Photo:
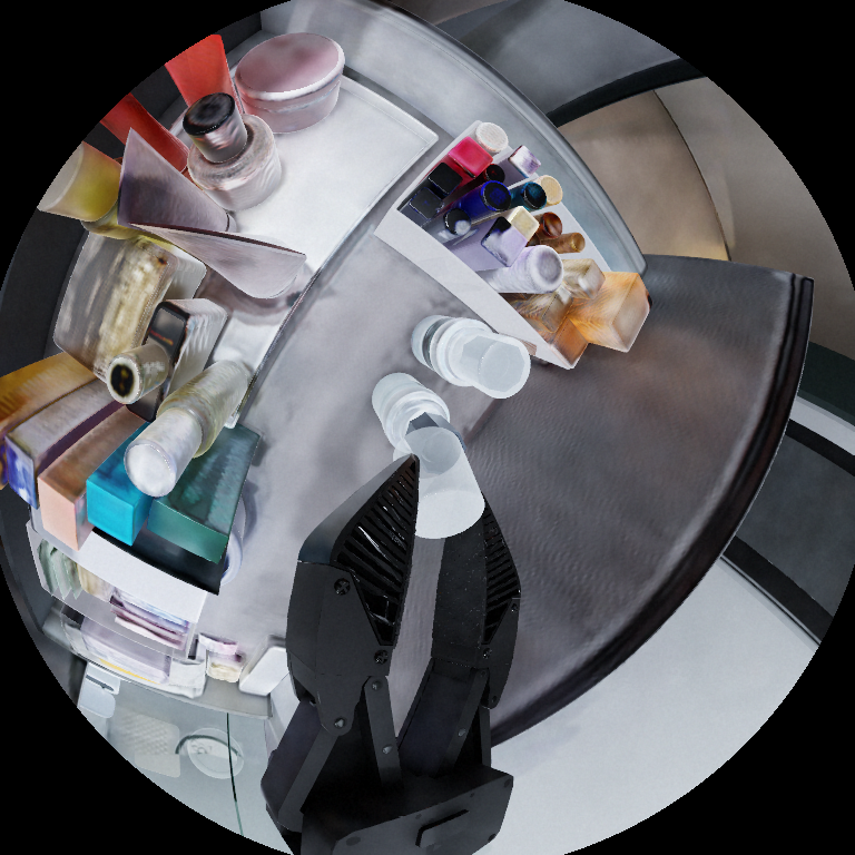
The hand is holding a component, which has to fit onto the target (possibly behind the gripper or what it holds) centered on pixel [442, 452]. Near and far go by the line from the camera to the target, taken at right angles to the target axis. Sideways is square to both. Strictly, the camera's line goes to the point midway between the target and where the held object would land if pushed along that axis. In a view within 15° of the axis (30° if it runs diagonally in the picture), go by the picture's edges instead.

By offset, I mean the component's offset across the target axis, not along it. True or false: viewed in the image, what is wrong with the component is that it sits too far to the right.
False

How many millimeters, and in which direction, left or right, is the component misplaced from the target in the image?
6 mm, left

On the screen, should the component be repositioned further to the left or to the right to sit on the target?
It should be repositioned further to the right.

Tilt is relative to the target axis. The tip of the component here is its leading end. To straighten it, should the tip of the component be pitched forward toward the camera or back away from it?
The tip should be pitched back away from the camera.

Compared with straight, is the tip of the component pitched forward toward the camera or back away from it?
The tip is pitched forward toward the camera.

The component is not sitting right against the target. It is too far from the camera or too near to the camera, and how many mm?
Too near to the camera, by 11 mm.

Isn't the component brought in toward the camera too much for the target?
Yes

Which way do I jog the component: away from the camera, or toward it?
away

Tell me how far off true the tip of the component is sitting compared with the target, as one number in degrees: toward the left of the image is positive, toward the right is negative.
-14°
